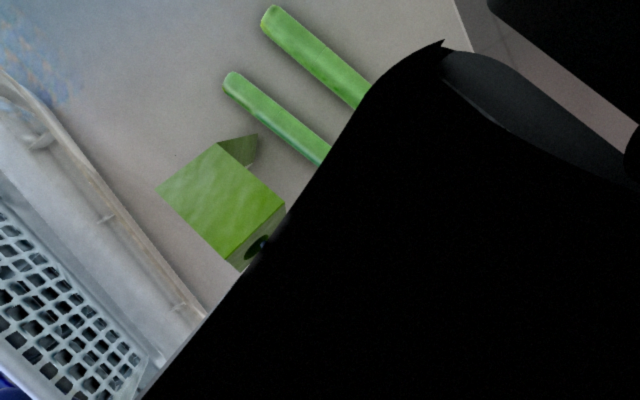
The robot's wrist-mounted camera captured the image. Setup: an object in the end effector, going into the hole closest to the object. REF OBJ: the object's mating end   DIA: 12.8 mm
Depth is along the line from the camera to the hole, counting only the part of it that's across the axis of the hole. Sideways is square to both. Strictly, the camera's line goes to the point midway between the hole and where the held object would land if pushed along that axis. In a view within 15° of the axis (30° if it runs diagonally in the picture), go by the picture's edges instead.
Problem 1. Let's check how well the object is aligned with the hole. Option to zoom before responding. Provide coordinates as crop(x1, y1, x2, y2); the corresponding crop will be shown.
crop(210, 190, 310, 290)
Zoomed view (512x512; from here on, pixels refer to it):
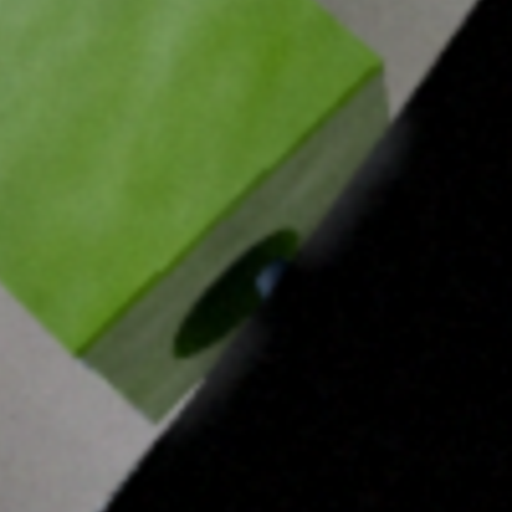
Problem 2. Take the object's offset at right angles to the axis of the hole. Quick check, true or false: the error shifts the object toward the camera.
True
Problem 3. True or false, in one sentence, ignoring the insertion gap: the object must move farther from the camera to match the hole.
True, it must move farther from the camera.
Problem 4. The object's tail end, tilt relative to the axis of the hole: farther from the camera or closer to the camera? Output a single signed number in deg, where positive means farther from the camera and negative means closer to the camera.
0
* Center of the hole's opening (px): (237, 293)
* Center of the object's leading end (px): (270, 270)
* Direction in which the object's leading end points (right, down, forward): [-0.76, -0.61, 0.23]
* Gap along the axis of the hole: 3.0 mm
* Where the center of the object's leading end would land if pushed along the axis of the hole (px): (245, 247)
